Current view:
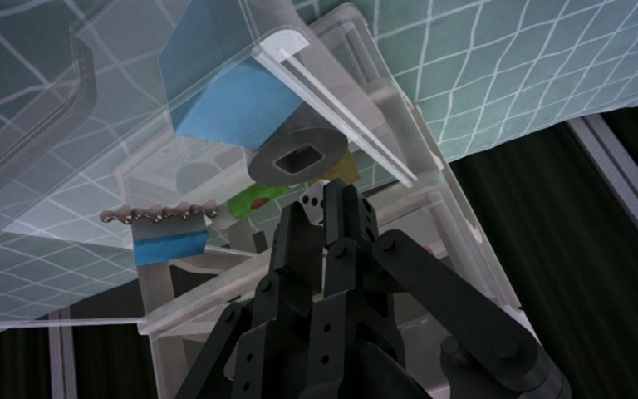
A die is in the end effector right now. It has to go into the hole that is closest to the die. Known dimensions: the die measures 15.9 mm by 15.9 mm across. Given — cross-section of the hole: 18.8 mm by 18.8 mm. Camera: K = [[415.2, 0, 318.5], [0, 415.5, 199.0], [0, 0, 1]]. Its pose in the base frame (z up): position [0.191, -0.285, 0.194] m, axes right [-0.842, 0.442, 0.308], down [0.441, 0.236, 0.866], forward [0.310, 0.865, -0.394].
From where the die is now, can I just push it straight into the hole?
No. Tilt the die's back end 5.8 degrees left, pivoting on its leading end. Roll it 14.5 degrees clockwise, as seen from its back end. Shift the die 4.0 mm left. Then slide it straight in.
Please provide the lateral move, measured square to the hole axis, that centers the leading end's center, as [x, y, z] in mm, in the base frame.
[3.9, -0.9, 0.0]
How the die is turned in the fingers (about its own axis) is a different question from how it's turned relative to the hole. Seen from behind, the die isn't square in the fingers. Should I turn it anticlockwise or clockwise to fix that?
clockwise
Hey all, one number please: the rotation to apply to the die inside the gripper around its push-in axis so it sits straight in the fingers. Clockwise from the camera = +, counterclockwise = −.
8.1°
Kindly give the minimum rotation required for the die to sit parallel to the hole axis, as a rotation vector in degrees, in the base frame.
[1, 6, 0]
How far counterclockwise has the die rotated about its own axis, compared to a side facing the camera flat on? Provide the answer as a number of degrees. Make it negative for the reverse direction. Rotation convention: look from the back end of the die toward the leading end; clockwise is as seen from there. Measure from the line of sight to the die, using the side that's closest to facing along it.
31.0
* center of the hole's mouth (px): x=299, y=160
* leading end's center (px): x=318, y=188
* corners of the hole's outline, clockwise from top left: x=272, y=163, x=306, y=143, x=324, y=157, x=293, y=174
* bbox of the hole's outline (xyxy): [272, 143, 324, 174]
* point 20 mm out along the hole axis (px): x=312, y=196
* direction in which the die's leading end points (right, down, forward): [-0.40, -0.82, 0.42]
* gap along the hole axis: 17.8 mm
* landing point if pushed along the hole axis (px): x=307, y=156
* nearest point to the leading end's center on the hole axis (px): x=310, y=192
